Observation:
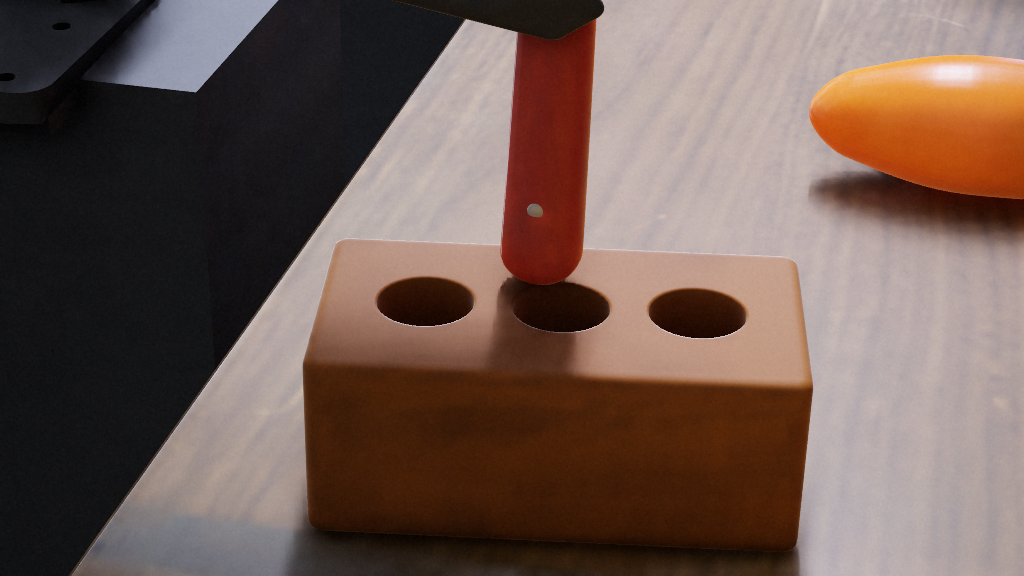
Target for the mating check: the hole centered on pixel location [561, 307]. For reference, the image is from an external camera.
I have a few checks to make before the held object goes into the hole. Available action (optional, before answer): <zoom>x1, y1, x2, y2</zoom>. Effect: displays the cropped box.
<zoom>380, 20, 770, 410</zoom>
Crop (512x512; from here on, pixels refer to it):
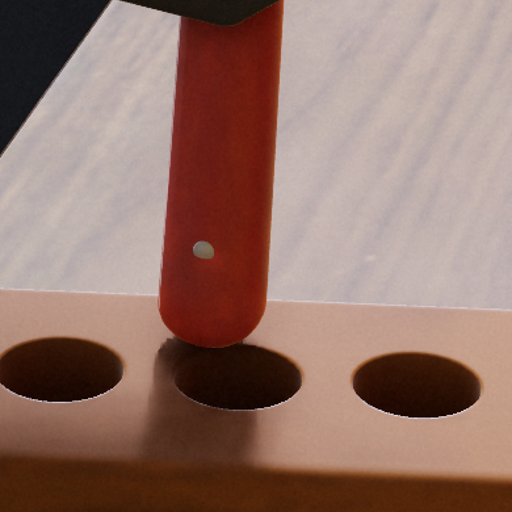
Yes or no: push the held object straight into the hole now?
No. Move the held object 4.5 mm right and 9.9 mm closer to the camera. Then slide it straight in.
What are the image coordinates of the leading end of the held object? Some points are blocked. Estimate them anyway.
x=210, y=336
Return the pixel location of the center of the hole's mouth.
x=237, y=377
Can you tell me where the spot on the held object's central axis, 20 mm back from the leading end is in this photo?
x=214, y=224
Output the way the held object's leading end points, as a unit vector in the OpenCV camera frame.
[-0.03, 0.86, 0.51]
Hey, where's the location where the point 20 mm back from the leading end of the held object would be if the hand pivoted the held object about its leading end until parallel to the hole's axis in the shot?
x=212, y=223
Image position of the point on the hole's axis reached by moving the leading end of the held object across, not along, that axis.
x=238, y=367
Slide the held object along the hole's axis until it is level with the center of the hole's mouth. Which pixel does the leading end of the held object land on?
x=209, y=345
